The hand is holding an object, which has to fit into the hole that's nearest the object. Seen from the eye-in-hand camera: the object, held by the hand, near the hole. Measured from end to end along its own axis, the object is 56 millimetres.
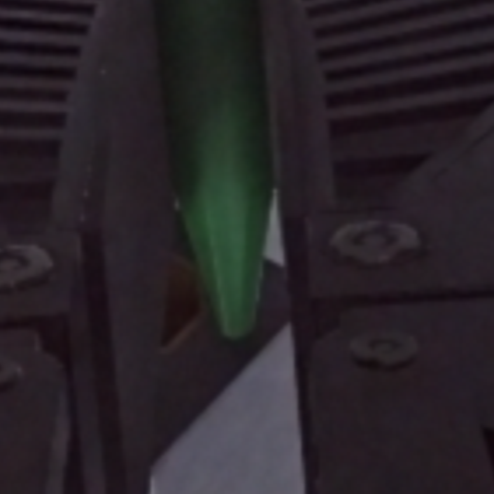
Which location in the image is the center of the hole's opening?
(132,299)

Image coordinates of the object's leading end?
(236,331)

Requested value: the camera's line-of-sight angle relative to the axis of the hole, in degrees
43.9

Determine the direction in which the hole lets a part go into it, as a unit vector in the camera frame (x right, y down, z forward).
[0.08, 0.86, 0.50]

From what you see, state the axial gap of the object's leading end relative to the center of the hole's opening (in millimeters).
1

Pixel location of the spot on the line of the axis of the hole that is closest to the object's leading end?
(132,293)

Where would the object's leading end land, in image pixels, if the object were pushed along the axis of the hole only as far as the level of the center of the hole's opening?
(237,337)

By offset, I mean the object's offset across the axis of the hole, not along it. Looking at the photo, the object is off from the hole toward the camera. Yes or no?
Yes

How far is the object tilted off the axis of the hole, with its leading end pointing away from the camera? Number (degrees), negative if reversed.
-15.3
